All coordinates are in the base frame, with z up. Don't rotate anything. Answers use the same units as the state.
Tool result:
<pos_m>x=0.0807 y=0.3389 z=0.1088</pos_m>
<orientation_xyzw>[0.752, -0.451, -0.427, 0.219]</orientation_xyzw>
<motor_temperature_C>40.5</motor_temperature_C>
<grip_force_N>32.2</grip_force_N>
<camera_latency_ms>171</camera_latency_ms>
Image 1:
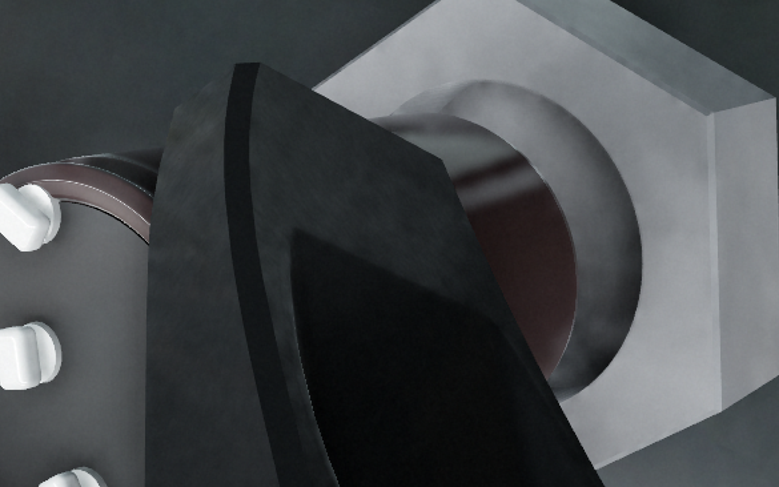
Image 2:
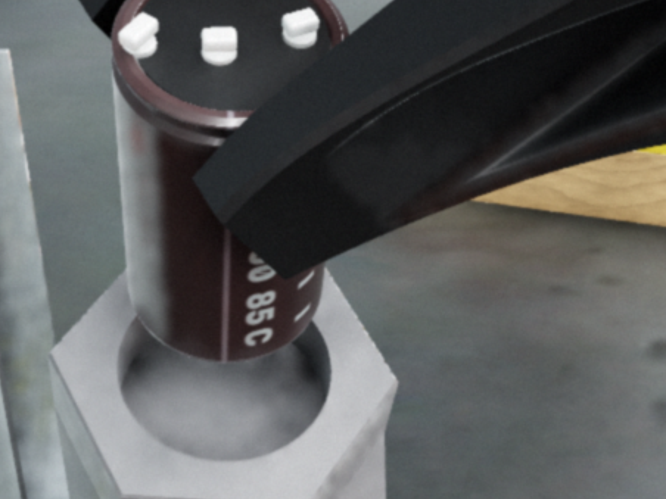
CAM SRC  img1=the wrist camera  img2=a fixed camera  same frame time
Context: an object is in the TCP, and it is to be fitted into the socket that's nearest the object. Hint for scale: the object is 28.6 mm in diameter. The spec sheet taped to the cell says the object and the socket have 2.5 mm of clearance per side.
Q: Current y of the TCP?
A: 0.3389
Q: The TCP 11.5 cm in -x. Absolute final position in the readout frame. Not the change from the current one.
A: x=-0.0343 y=0.3389 z=0.1088
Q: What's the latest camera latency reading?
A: 171 ms
